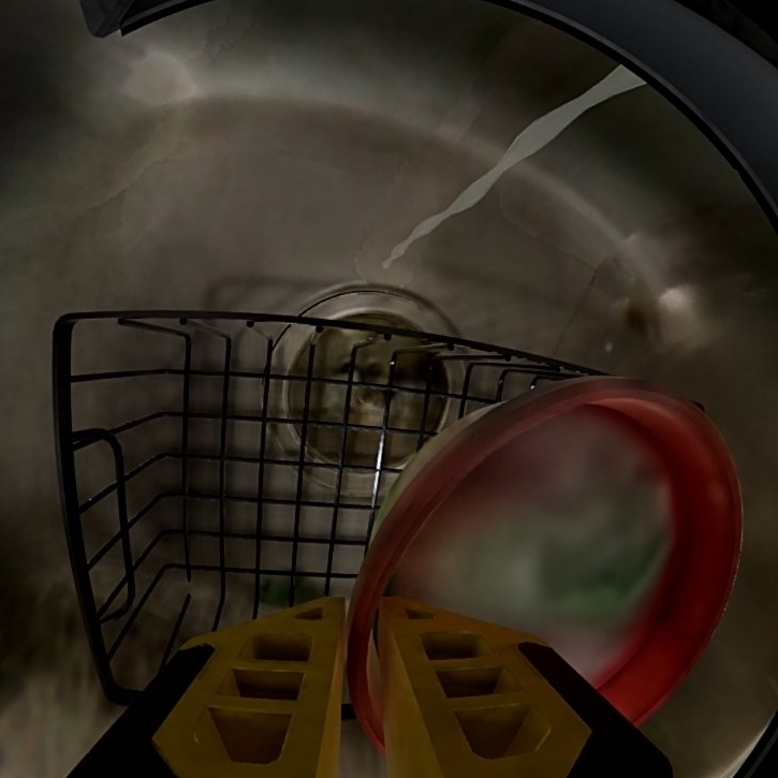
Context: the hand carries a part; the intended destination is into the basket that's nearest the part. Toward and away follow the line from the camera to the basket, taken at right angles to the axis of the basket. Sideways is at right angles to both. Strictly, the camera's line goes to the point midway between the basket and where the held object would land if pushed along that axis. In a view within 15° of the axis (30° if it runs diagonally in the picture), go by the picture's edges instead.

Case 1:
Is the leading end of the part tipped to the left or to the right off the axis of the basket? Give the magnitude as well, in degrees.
0 degrees
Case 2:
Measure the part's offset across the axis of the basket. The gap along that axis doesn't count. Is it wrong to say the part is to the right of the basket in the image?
No
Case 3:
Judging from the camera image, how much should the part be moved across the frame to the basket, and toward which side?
31.5 mm toward the left
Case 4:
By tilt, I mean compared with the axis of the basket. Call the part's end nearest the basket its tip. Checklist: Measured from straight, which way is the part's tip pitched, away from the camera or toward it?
The tip is pitched 4° away from the camera.
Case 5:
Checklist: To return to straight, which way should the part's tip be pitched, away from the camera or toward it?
The tip should be pitched 4° toward the camera.
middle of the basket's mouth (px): (412, 559)
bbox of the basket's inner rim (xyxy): [71, 319, 689, 687]
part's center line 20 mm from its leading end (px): (553, 589)
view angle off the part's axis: 38 degrees
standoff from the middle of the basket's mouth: 35.7 mm
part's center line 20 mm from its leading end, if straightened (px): (555, 592)
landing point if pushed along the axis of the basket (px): (480, 514)
